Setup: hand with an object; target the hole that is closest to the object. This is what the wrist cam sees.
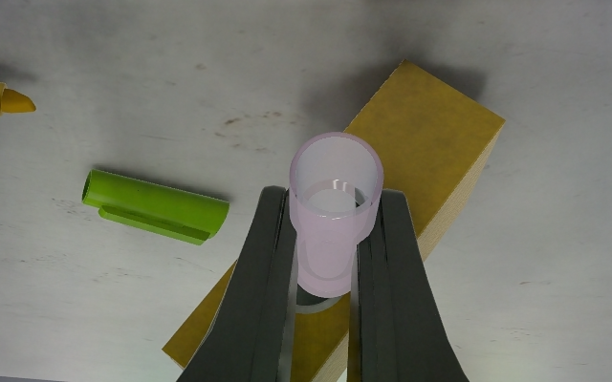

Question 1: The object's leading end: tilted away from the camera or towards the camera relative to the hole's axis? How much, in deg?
Away, 2.5 degrees
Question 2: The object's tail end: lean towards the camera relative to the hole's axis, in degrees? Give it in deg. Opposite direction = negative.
2.5
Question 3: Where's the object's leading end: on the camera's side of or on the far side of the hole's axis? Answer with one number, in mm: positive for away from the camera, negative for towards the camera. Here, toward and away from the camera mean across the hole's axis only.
-0.4
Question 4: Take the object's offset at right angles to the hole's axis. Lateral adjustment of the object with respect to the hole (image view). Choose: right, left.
Left
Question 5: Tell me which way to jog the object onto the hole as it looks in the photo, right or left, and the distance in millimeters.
Left, 3.9 millimeters
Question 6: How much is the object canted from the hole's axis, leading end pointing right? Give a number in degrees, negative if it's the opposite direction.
-1.1
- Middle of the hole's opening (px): (305, 268)
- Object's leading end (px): (327, 260)
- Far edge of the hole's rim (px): (305, 232)
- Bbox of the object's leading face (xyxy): [289, 224, 365, 298]
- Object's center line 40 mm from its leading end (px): (336, 173)
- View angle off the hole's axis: 17.4 degrees
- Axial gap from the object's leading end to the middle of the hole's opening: 5.5 mm
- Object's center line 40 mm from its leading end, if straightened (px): (330, 160)
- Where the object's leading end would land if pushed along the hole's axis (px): (327, 270)
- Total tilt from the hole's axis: 2.7 degrees
